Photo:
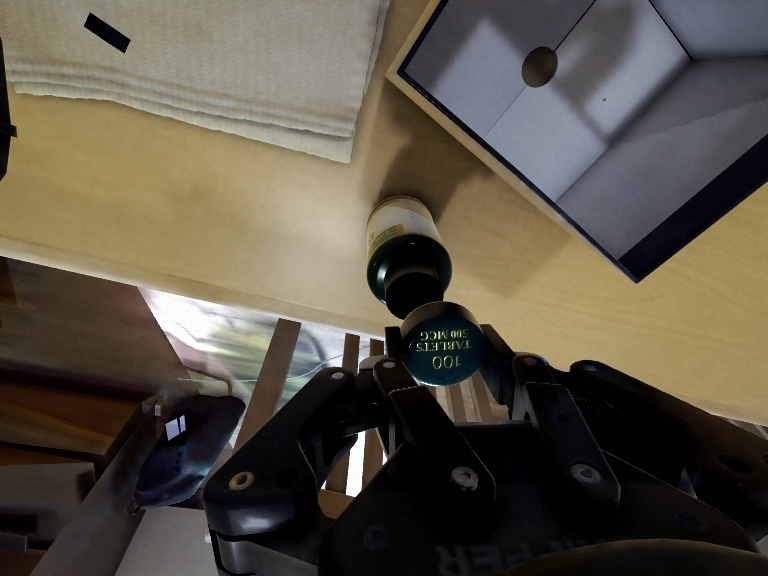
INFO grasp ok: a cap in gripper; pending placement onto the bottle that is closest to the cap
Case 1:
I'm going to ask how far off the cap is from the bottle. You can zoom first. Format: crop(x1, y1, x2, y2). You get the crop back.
crop(350, 200, 530, 380)
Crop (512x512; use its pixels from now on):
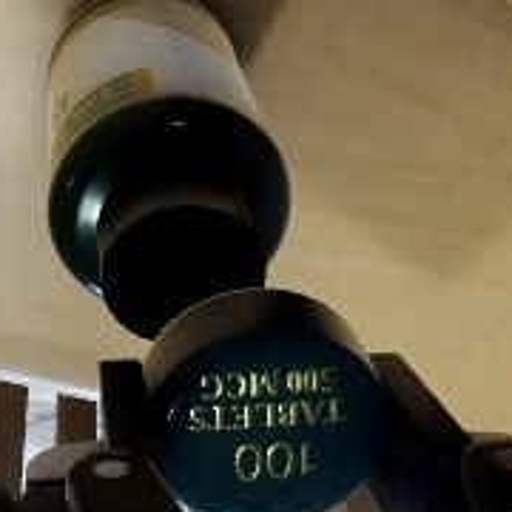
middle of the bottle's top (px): [183, 278]
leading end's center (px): [252, 384]
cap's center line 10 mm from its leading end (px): [261, 421]
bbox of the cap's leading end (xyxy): [139, 286, 367, 473]
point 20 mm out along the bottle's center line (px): [197, 343]
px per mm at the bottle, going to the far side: 4.5
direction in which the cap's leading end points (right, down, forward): [0.00, -0.46, 0.89]
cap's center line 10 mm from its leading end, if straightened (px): [263, 424]
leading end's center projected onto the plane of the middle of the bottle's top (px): [233, 316]
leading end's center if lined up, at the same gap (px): [198, 345]
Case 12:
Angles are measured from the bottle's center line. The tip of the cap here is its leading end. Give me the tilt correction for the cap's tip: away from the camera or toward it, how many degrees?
Toward the camera, 4°
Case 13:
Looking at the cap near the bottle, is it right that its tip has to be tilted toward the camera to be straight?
Yes
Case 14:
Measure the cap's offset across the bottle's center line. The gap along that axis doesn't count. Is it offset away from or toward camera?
Away
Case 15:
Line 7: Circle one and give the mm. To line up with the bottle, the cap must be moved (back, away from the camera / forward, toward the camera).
Forward, toward the camera, 11.1 mm
